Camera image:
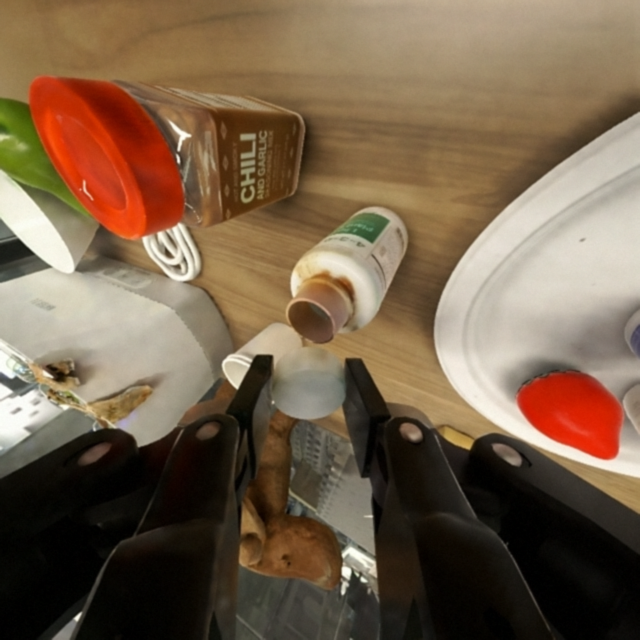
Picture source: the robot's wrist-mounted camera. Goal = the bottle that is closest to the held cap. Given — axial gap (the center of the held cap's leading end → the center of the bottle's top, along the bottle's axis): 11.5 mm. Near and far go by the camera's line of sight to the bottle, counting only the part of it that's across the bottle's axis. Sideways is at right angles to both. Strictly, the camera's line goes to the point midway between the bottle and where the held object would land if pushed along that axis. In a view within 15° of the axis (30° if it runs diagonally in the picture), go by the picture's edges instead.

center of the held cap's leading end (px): [309, 372]
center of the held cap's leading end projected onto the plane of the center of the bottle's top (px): [321, 353]
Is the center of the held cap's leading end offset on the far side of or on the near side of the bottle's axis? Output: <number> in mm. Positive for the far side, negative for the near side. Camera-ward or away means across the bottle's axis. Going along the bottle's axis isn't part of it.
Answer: 11.5
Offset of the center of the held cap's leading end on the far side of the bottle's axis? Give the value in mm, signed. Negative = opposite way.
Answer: 11.5
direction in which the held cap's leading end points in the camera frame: [-0.04, -0.54, 0.84]
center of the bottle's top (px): [309, 322]
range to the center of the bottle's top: 9.1 cm
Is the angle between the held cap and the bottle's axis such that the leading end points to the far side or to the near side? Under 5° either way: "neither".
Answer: far side
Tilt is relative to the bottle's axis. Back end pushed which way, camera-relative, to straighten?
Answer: Away from the camera.
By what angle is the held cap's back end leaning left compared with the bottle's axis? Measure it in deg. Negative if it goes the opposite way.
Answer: -22
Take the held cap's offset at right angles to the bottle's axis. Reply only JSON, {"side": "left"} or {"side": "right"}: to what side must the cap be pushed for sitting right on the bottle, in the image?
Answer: {"side": "left"}
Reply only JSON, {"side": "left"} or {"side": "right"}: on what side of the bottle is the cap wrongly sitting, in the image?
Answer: {"side": "right"}
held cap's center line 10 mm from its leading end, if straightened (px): [296, 393]
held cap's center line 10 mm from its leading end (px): [309, 393]
